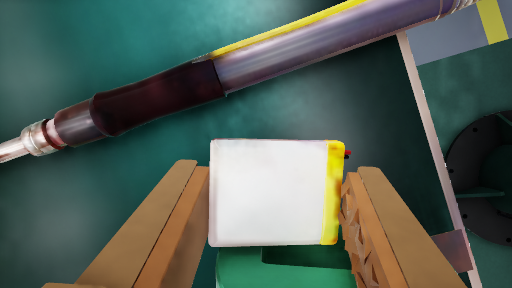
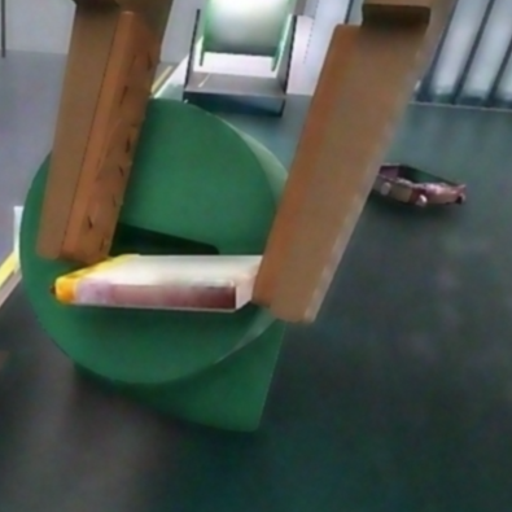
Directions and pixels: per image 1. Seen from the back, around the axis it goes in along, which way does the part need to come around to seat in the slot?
Clockwise
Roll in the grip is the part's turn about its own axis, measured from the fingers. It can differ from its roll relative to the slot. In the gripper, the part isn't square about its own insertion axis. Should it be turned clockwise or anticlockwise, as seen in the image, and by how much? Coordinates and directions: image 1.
clockwise, 13°
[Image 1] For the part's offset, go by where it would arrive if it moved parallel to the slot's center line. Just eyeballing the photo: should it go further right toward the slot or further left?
It should go further right.
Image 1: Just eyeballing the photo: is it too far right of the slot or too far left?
It's too far left.
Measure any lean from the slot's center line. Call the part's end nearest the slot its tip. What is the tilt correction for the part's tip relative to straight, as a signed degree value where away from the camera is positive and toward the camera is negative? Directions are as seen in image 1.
+12°
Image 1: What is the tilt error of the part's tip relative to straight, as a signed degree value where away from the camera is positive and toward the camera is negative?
-12°
